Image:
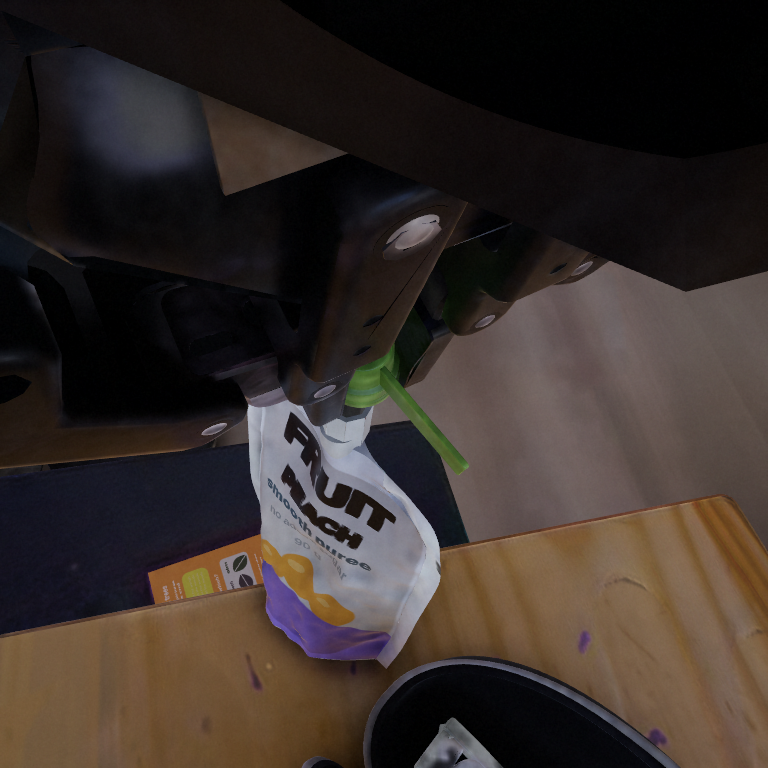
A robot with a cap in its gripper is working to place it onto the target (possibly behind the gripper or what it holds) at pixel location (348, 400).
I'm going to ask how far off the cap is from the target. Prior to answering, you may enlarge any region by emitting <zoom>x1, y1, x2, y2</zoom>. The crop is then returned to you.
<zoom>270, 290, 410, 430</zoom>
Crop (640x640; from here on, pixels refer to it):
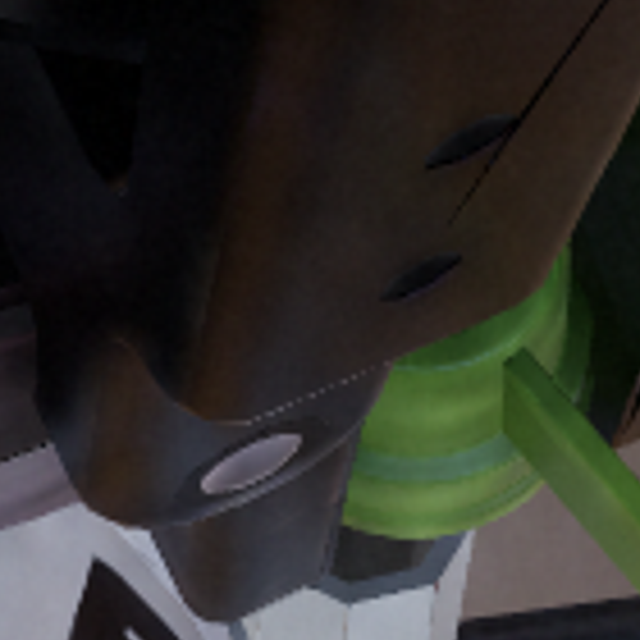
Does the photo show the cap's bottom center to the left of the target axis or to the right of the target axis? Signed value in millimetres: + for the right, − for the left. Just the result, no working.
1.9
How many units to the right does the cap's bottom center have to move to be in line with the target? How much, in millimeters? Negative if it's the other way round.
-1.9
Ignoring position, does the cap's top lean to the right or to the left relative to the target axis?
Left
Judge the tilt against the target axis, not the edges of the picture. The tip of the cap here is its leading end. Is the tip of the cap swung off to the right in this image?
Yes.
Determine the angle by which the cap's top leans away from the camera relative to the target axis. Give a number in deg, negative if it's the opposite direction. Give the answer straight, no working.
-23
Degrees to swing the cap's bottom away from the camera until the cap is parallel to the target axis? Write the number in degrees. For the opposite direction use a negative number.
-23
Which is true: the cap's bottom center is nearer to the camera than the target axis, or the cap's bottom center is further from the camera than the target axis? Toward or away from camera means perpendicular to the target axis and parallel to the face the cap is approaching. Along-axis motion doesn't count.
Further
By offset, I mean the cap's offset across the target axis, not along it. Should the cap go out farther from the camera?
No
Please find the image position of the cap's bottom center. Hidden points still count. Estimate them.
[413, 366]
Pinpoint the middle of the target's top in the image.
[357, 505]
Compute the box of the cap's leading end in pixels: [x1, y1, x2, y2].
[234, 197, 592, 541]
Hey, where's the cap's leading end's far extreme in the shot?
[433, 198]
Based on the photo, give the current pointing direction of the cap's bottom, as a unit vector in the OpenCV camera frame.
[-0.04, 0.27, 0.96]
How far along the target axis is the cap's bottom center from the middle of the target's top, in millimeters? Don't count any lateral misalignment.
9.2 mm
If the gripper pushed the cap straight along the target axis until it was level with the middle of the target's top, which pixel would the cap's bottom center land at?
[397, 475]
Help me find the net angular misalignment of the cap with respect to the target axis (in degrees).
23°
